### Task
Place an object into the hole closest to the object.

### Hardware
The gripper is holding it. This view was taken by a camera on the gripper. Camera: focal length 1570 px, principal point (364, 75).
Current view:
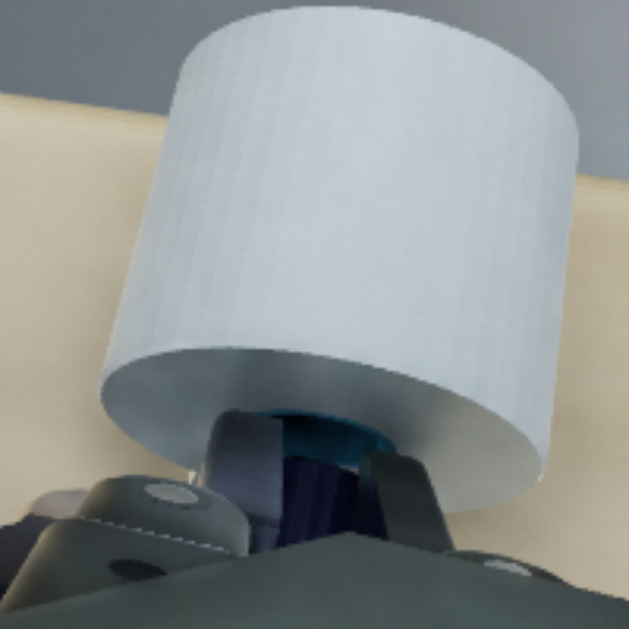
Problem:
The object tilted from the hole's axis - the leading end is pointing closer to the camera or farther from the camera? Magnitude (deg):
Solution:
closer, 2°
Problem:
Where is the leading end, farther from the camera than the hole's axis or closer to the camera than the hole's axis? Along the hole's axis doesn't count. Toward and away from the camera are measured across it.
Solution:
farther
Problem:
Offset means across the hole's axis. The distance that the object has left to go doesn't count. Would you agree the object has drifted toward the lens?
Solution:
No
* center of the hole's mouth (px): (319, 439)
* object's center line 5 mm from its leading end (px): (303, 526)
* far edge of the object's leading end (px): (309, 492)
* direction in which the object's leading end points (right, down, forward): [0.16, -0.85, 0.50]
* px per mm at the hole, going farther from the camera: 3.4
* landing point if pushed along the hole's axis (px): (317, 449)
